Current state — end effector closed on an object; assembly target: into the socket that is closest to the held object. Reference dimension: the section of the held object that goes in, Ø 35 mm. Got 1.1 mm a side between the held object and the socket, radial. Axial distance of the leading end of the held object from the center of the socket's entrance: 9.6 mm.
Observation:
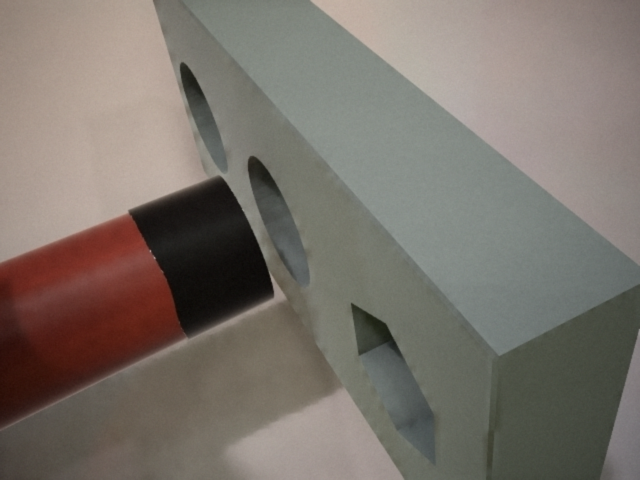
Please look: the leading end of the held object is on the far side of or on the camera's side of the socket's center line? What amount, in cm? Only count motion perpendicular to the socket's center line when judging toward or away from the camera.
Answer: 0.18 cm to the camera's side
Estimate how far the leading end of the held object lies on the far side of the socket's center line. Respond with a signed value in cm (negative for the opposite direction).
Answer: -0.18
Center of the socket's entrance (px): [277, 222]
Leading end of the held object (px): [245, 237]
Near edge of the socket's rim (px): [292, 216]
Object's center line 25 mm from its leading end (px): [153, 277]
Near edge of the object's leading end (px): [254, 233]
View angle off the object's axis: 82 degrees
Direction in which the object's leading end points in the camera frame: [0.89, -0.40, 0.23]
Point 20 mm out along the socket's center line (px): [206, 252]
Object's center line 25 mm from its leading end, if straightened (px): [153, 276]
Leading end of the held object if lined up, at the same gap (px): [244, 237]
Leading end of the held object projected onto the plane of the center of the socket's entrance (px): [279, 222]
